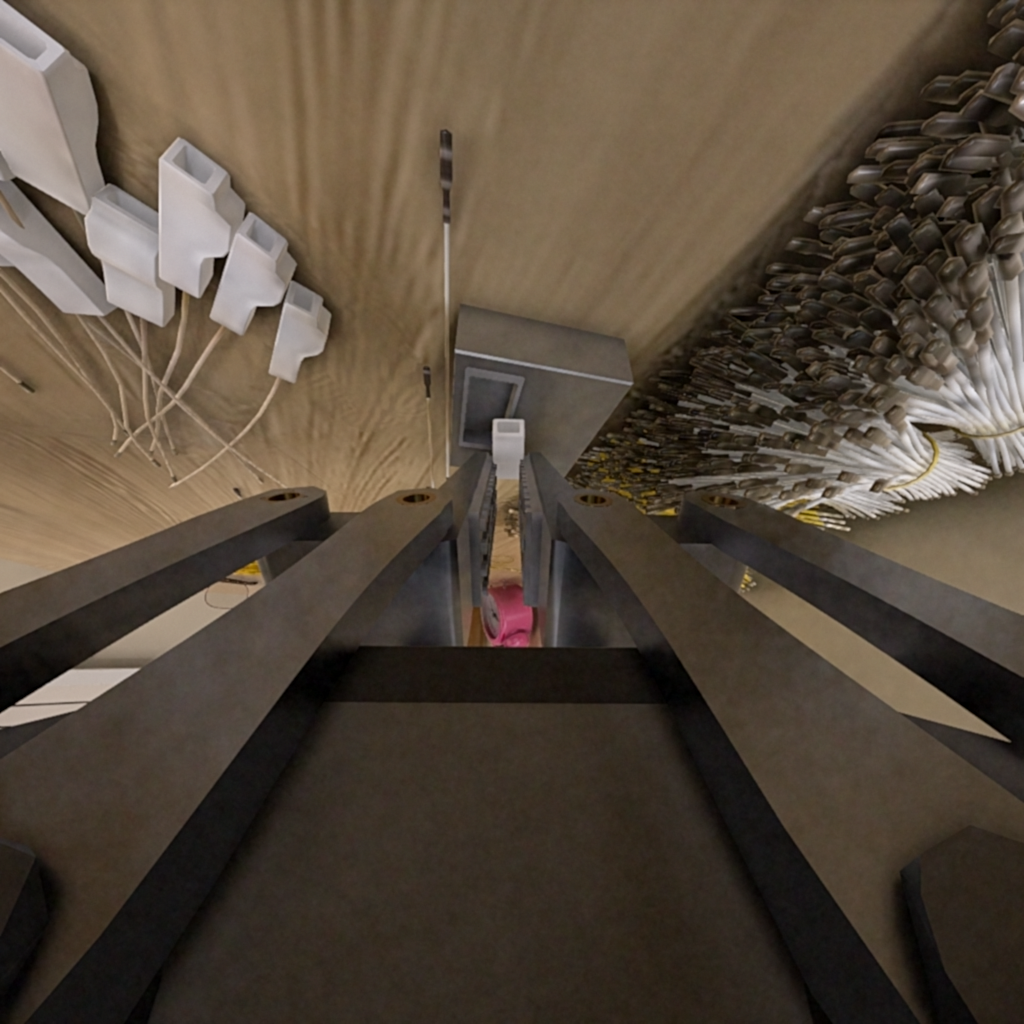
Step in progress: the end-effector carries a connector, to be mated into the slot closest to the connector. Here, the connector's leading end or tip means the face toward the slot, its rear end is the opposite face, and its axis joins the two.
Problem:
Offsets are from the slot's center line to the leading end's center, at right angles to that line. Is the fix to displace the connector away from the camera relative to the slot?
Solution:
No
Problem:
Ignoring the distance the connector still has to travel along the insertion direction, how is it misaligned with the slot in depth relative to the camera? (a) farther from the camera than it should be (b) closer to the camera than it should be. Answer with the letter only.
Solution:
a
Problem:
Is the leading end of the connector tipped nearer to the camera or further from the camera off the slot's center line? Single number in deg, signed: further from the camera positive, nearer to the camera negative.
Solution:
0.5
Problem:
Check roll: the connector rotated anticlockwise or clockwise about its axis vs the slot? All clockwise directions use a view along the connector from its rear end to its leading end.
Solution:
anticlockwise
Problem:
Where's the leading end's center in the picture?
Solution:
(508, 444)
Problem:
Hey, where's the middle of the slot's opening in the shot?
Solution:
(487, 416)
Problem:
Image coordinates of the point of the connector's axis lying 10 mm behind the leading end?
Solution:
(508, 468)
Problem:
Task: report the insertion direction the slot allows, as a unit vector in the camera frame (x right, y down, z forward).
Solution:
[0.00, -0.92, 0.40]
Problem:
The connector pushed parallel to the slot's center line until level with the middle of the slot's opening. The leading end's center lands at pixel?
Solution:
(508, 436)
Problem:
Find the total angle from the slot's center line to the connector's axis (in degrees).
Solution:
0.5
